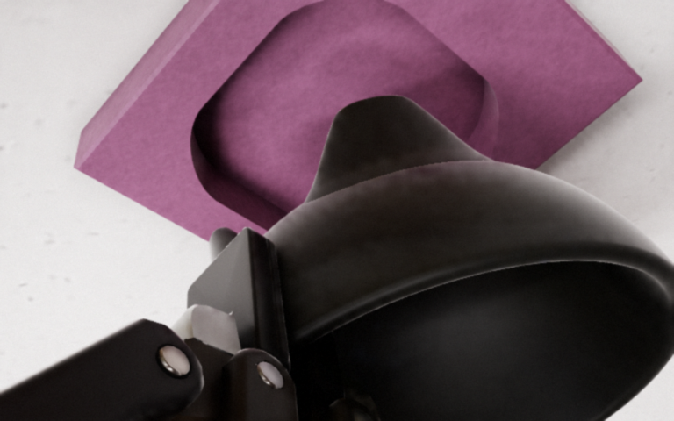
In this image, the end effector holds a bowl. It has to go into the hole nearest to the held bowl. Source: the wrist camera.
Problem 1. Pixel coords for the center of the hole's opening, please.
(347, 142)

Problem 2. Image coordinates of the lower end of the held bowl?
(367, 214)

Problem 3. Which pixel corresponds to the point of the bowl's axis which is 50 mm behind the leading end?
(428, 368)

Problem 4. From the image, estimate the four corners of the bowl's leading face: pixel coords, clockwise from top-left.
(183, 255), (373, 72), (537, 177), (363, 313)

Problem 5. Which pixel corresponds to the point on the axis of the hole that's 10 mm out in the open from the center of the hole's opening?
(351, 161)

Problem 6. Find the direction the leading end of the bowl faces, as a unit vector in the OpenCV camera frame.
[-0.27, -0.74, 0.61]

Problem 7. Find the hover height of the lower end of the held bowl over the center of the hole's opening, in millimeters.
28.7 mm

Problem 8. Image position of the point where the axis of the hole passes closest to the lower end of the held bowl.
(361, 201)

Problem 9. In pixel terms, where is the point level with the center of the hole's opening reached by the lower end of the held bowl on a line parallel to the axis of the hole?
(353, 156)

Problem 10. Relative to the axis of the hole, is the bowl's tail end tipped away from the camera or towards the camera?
Away

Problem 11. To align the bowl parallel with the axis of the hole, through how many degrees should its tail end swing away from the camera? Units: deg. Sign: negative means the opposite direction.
-12

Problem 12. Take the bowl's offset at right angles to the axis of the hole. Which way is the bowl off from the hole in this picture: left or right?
right

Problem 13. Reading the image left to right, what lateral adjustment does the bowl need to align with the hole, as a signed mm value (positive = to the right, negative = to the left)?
-0.8 mm

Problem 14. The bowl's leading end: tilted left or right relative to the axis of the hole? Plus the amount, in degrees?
Left, 6°

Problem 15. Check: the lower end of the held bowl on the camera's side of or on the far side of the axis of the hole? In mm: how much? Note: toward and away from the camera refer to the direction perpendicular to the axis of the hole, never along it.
Far side, 5.4 mm

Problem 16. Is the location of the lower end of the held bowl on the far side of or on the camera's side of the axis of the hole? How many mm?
Far side, 5.4 mm

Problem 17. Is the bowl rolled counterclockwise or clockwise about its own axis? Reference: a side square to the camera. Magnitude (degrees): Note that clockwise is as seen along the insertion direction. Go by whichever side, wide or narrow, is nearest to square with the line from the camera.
Counterclockwise, 30°
